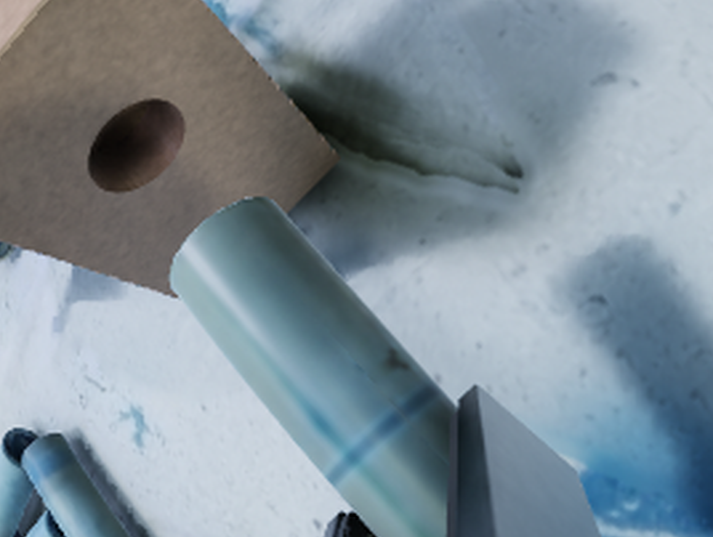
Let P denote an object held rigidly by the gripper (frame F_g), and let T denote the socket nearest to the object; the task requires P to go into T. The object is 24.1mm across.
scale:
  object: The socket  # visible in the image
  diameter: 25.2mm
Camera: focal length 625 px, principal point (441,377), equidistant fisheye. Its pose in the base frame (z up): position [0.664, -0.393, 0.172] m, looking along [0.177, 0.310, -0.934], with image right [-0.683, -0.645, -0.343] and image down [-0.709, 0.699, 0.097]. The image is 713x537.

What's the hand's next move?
Swing the object's back end 6° towards the camera, pivoting on its leading end. Move the object 8.7 mm away from the camera. Then guide it straight in.
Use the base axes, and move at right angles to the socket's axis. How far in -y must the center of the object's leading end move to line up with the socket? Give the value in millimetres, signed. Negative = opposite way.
-4.1
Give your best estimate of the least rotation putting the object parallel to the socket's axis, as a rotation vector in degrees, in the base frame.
[0, 5, 4]
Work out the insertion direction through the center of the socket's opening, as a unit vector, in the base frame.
[1.00, 0.00, 0.00]
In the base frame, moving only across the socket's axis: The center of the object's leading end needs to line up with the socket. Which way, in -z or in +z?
-z
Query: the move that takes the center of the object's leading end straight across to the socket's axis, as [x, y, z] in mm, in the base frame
[0.0, 4.1, -7.7]
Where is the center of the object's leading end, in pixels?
(223,245)
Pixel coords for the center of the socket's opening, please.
(137,147)
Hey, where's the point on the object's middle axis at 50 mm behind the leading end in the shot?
(405,458)
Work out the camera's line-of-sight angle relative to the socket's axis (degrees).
45°
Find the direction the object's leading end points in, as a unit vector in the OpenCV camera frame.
[-0.67, -0.74, 0.08]
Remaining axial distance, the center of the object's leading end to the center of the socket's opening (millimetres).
42.2 mm
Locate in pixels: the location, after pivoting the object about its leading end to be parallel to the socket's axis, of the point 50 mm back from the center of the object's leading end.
(409,452)
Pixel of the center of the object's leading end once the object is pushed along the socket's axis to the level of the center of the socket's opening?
(122,125)
